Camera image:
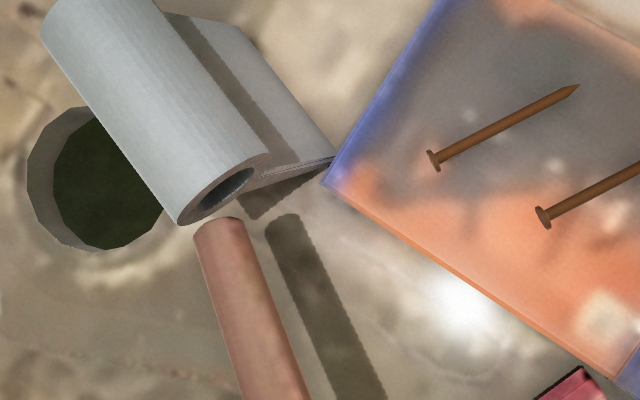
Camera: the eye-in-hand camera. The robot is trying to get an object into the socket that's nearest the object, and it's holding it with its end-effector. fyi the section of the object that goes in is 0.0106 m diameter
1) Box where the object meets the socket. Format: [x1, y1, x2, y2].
[90, 90, 380, 380]
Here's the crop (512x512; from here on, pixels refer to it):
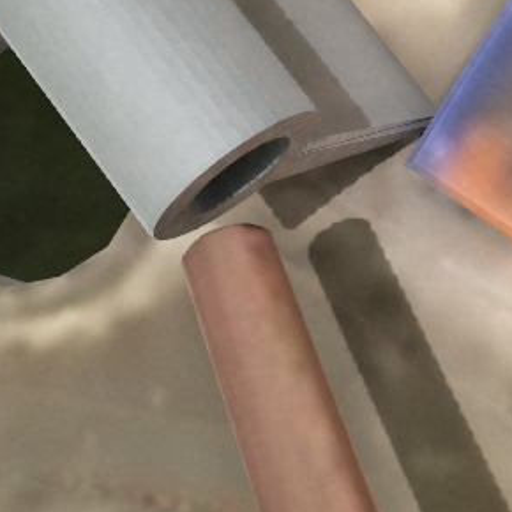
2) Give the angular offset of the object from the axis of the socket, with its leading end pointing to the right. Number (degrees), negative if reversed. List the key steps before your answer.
Leading end at (224, 241)
20 mm back along its center line: (286, 419)
If it were straight, that would be at (340, 397)
The difference has a component of 54.7 px to the left
At about 10.21 px/mm, that's 54.7 / 10.21 = 5.4 mm
Its back end leans asin(5.4 / 20) = 16° that way, so its leading end points to the right
Answer: +16
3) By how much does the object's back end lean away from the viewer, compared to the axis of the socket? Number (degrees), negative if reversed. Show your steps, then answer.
If it were straight, the object would be seen about 79° from end-on
It's seen about 66° from end-on
Its back end leans 79 - 66 = 13° toward the viewer, so its leading end points away from the viewer
Answer: -13
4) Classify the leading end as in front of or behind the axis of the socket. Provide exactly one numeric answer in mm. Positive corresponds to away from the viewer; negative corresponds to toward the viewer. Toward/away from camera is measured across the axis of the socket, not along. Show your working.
Leading end at (224, 241), socket at (239, 176)
Gap along the axis ≈ 4.2 mm
Pushed straight in, it lands at (200, 210)
Its miss has a component of 4.0 px away from the viewer
Scale that way ≈ 2.22 px/mm
Offset = 4.0 / 2.22 = 1.8 mm
Answer: +1.8
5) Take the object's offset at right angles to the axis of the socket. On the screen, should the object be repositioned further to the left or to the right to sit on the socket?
It should be repositioned further to the right.
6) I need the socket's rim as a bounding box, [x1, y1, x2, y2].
[187, 136, 290, 215]
